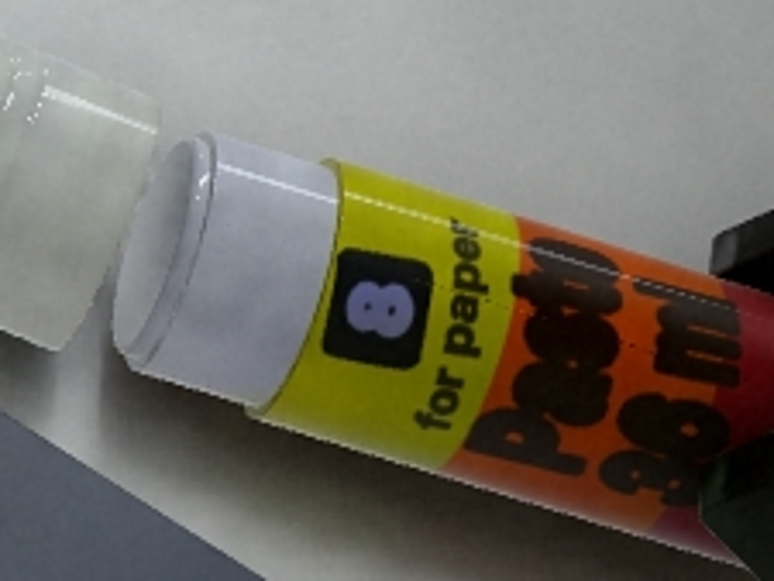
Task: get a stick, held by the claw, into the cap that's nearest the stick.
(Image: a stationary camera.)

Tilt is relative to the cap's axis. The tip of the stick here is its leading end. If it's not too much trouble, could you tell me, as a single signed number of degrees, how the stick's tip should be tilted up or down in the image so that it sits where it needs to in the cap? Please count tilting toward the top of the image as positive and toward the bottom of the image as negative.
+5.5°
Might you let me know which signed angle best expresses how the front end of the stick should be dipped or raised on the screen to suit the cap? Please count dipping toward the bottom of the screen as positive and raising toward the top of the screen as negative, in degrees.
-5.5°
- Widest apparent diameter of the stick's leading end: 229 px
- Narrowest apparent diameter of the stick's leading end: 51 px
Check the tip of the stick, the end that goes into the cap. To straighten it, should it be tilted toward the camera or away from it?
Away from it
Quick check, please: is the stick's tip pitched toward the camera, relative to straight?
Yes
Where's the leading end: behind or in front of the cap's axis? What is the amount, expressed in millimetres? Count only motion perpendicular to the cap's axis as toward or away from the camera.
Hard to tell from this view: probably between 5 mm in front and 6 mm behind. I'd look again from closer, or from another side.
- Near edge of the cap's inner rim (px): (123, 233)
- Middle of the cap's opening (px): (106, 226)
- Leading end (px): (151, 244)
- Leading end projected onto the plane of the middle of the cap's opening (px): (105, 225)
